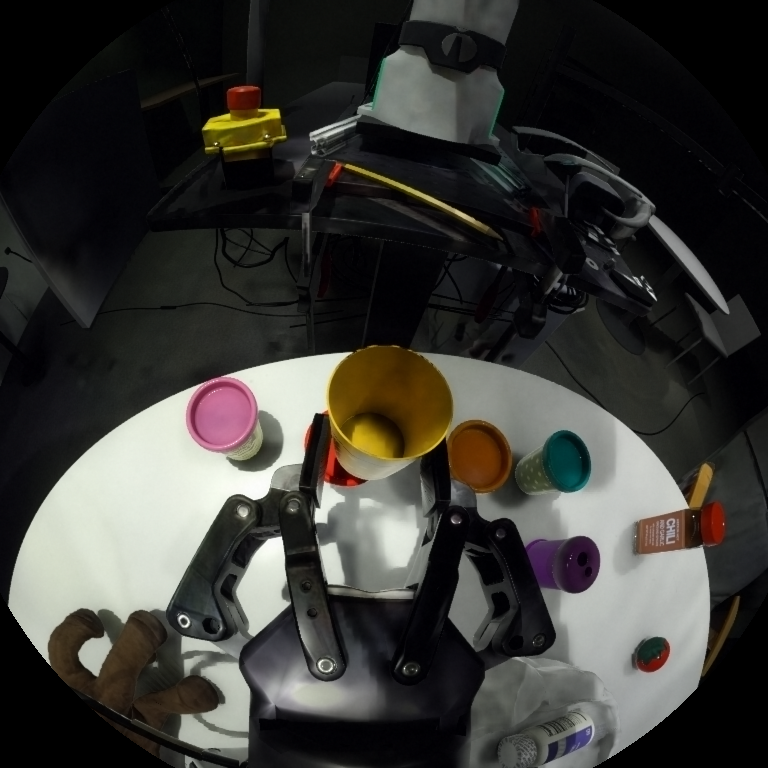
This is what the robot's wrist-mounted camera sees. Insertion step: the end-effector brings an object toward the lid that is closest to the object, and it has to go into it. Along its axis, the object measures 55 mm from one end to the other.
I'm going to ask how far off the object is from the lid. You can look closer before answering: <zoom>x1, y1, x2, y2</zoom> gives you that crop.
<zoom>290, 360, 470, 540</zoom>
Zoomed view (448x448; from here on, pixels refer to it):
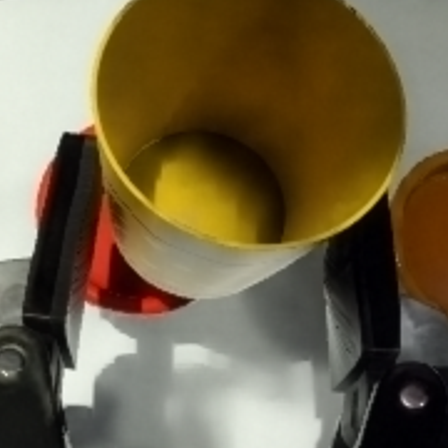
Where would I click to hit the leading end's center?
(199, 212)
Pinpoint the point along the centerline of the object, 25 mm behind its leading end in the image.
(219, 169)
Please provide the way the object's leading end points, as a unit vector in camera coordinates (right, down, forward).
[-0.19, 0.49, 0.85]
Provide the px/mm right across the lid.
4.1
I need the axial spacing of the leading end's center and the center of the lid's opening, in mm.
26.3 mm
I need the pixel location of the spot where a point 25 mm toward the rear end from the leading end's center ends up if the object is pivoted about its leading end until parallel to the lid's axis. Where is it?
(216, 174)
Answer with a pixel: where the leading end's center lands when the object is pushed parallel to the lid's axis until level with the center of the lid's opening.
(185, 242)
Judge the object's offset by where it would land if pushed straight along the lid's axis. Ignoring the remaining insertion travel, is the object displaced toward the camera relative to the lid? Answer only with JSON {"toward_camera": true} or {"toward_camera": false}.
{"toward_camera": true}
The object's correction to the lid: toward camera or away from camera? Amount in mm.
Away from camera, 4.3 mm.
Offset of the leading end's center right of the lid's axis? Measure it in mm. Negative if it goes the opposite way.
12.5
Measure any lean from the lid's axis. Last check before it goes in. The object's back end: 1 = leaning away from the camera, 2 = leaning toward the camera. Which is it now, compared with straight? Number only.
1
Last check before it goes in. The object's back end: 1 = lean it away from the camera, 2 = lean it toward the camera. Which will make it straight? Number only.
2
